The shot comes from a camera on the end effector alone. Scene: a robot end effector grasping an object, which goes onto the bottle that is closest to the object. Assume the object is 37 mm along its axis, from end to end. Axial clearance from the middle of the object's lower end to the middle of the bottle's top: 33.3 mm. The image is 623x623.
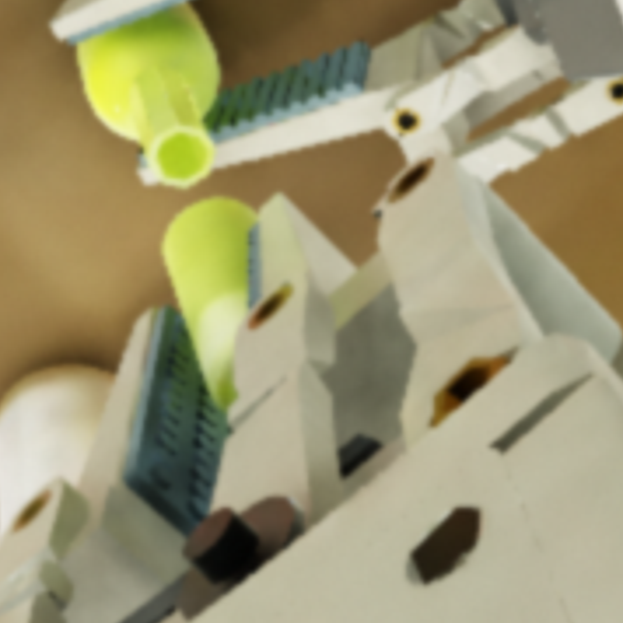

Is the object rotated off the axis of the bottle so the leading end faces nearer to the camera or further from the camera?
nearer
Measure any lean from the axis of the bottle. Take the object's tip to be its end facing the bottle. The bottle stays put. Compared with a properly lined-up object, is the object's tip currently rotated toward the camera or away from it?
The tip is rotated 3° toward the camera.
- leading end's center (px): [213, 240]
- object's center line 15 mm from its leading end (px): [235, 292]
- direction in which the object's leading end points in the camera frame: [-0.23, -0.36, 0.90]
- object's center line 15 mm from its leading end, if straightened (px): [231, 288]
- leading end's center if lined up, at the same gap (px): [213, 242]
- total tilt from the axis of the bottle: 4°
